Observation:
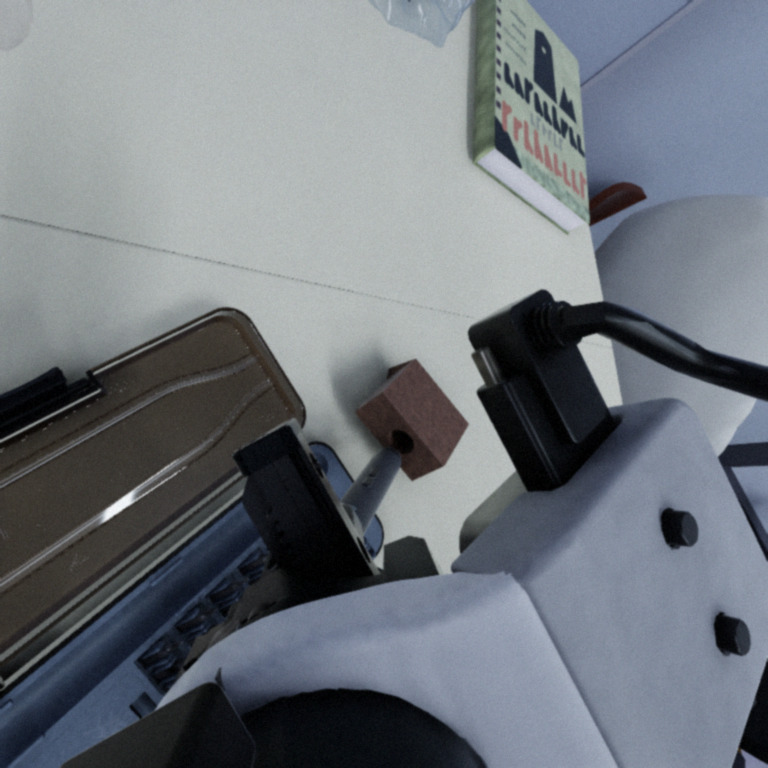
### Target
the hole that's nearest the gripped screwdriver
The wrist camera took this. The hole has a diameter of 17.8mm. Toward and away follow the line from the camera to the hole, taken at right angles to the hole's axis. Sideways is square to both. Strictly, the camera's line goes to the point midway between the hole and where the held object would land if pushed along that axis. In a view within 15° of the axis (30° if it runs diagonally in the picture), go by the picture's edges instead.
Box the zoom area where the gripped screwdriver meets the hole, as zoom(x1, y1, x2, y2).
zoom(320, 420, 450, 550)
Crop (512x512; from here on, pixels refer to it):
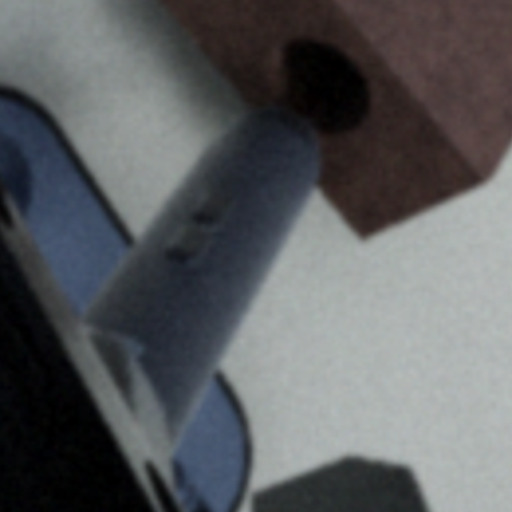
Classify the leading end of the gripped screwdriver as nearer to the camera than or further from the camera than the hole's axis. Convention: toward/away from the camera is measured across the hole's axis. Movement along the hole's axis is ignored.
Further
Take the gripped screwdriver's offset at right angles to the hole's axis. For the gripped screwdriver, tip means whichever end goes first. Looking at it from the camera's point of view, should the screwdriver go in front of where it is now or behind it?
front
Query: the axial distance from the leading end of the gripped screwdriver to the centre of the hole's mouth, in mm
2
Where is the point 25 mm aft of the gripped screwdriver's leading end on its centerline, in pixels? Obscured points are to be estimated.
(259, 170)
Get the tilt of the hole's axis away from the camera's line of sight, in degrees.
44
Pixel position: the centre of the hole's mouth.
(318, 87)
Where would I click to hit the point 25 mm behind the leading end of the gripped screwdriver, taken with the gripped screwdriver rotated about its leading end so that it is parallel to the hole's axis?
(223, 206)
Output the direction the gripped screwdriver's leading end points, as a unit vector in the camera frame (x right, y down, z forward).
[0.25, -0.21, 0.95]
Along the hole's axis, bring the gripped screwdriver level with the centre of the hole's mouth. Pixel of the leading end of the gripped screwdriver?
(304, 102)
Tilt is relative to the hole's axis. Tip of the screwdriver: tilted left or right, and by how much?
Left by 2°
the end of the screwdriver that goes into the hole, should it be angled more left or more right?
right
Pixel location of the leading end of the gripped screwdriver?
(298, 109)
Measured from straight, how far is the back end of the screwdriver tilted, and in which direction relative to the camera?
21°, toward the camera
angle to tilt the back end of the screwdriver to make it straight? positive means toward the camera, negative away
-21°
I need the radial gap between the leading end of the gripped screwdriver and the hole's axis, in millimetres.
4
